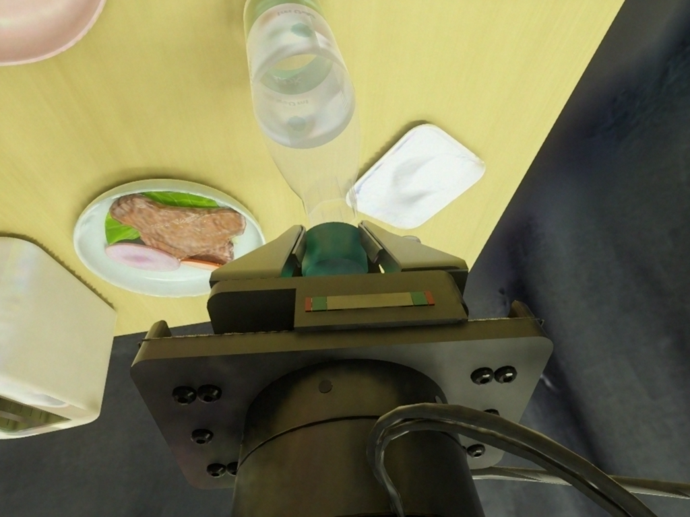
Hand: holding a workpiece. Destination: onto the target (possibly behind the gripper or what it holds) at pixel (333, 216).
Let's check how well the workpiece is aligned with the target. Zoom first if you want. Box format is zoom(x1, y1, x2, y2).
zoom(280, 170, 400, 290)
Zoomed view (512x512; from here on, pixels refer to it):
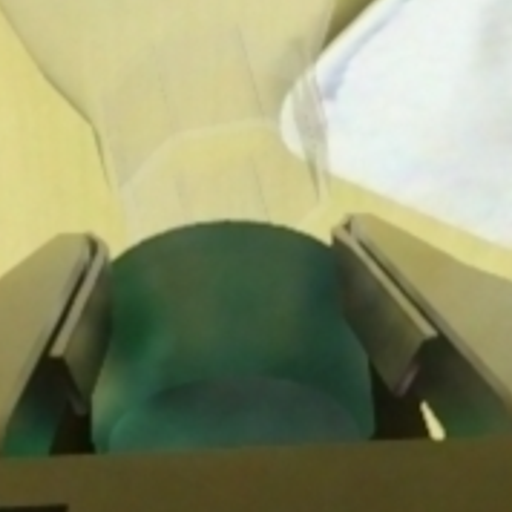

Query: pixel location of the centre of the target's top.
(229, 197)

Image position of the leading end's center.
(228, 312)

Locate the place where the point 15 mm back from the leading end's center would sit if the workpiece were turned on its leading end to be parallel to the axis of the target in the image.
(254, 420)

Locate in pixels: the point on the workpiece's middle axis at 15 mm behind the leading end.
(232, 421)

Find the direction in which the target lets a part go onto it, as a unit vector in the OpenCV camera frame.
[-0.21, -0.80, 0.56]

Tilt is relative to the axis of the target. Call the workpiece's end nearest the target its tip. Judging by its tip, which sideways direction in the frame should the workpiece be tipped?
Left

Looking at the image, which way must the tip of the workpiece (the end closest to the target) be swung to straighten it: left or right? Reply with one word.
left

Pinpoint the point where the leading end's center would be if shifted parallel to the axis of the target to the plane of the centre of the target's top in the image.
(215, 260)

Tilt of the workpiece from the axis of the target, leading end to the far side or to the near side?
Far side

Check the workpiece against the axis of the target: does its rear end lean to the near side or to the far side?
Near side

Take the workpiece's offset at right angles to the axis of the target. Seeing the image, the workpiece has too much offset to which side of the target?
The left

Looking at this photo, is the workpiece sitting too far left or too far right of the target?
It's sitting too far left.

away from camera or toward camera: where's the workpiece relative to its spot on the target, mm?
away from camera, 10.3 mm

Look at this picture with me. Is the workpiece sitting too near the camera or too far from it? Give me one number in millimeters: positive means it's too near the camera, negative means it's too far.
-10.3 mm
